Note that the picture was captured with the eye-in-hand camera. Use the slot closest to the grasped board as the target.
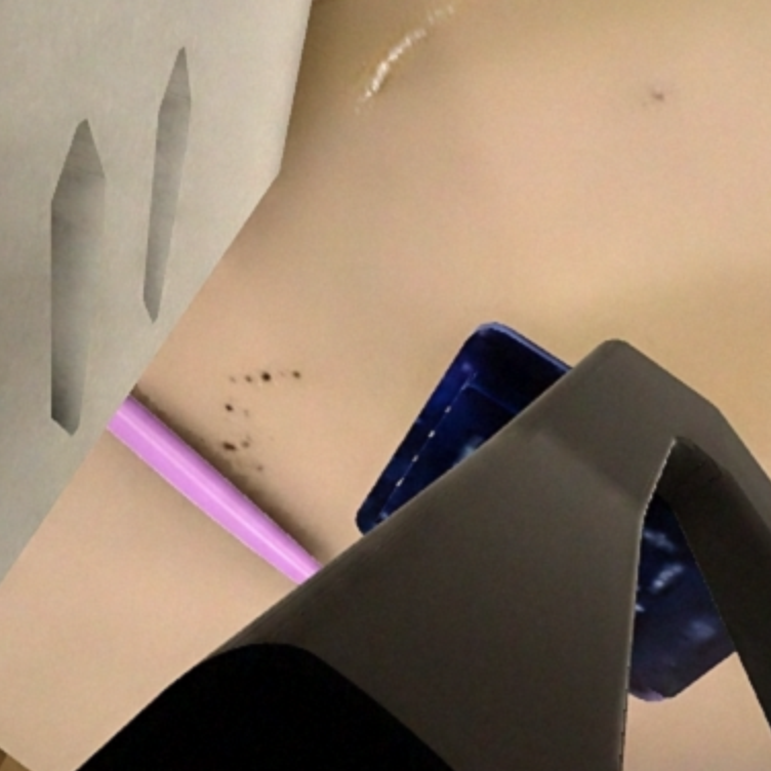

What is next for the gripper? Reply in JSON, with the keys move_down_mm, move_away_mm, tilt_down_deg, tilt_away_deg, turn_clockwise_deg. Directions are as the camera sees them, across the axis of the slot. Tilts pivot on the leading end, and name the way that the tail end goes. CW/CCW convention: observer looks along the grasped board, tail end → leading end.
{"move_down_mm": -2.7, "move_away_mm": 0.2, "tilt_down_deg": -15, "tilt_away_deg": 4, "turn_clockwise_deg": 0}
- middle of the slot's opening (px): (77, 299)
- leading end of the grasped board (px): (408, 430)
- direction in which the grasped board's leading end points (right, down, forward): [-0.84, -0.53, -0.13]
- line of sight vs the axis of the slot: 71.7°
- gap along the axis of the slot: 3.4 cm
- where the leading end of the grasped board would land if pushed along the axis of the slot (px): (68, 326)
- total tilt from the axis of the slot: 15.1°
